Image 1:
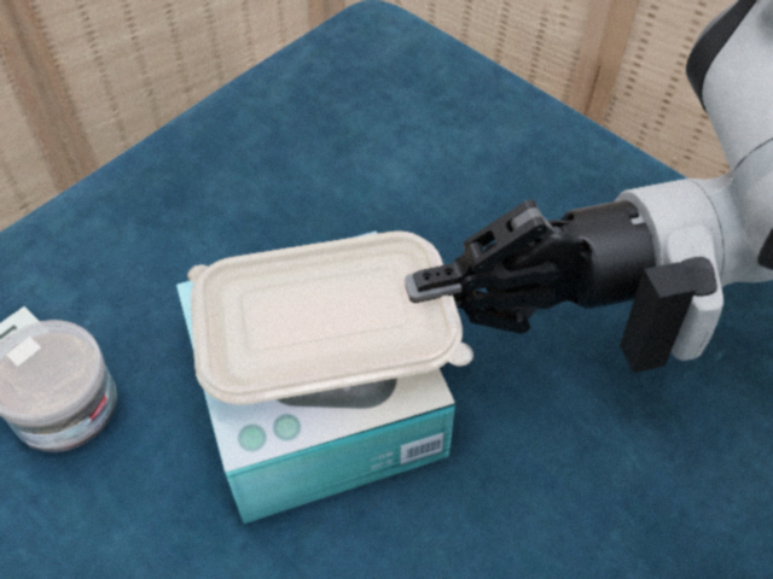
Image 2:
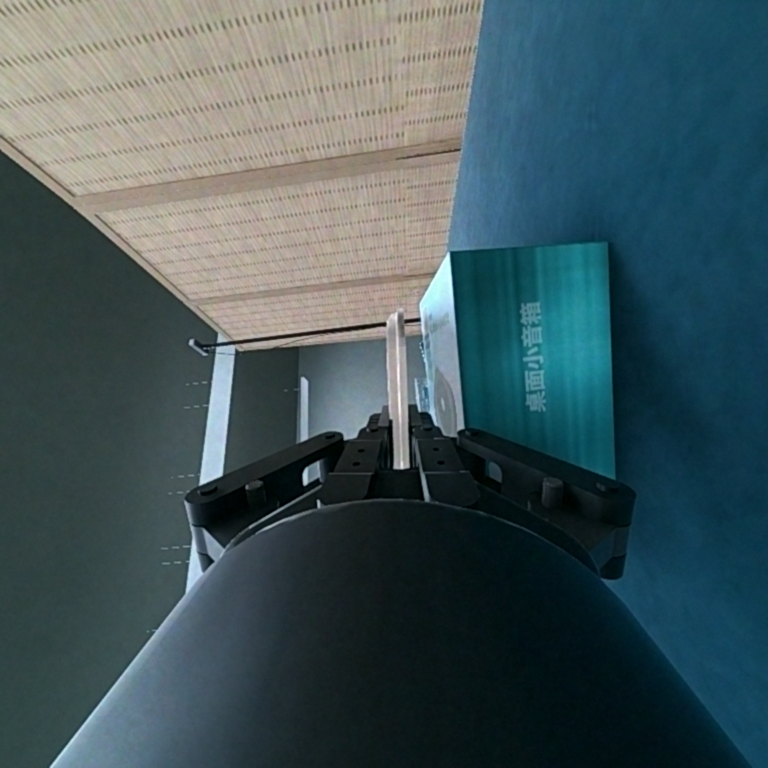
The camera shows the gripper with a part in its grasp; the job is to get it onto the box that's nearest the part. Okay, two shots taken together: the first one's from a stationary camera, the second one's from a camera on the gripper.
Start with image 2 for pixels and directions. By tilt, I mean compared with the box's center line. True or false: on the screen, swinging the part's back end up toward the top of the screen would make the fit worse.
True

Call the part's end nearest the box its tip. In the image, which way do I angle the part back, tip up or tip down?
Tip up

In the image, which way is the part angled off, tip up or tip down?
Tip down

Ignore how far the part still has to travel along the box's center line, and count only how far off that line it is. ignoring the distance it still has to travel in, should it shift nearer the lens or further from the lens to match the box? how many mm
further from the lens, 13.4 mm

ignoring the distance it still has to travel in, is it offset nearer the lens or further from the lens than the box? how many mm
nearer the lens, 13.4 mm
